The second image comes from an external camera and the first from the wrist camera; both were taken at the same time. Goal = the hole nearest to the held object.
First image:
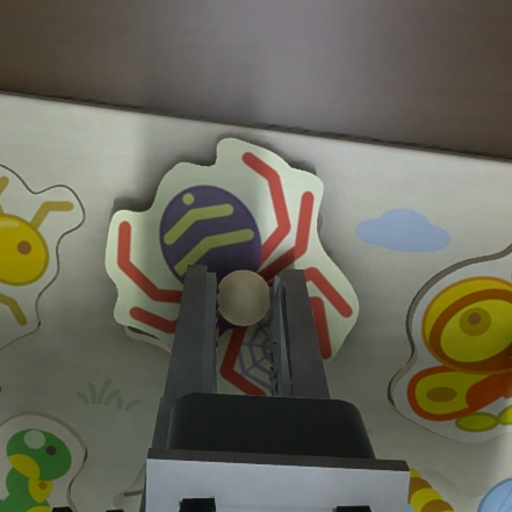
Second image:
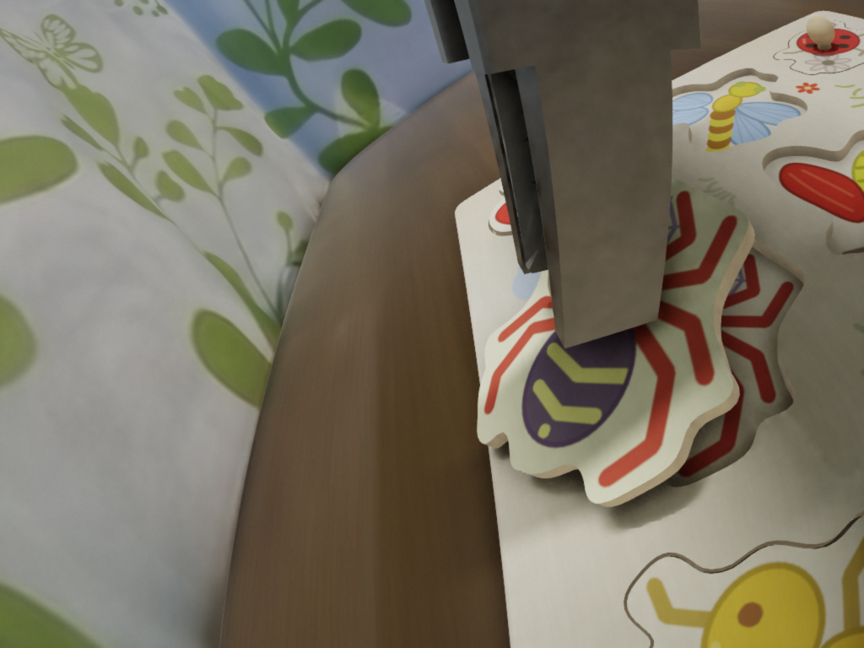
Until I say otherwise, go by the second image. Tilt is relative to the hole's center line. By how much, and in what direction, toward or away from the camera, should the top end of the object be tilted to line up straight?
3° away from the camera
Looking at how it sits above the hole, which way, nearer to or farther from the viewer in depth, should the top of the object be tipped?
Away from the viewer
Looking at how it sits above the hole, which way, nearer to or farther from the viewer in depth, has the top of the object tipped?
Toward the viewer
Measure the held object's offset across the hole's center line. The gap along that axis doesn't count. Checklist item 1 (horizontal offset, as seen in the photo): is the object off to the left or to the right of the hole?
Left
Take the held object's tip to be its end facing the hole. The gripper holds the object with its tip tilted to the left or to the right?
The tip is tilted to the right.
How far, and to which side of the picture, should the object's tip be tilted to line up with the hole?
15° to the left
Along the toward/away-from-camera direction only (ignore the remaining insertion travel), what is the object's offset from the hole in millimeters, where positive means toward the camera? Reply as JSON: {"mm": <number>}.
{"mm": 3.4}
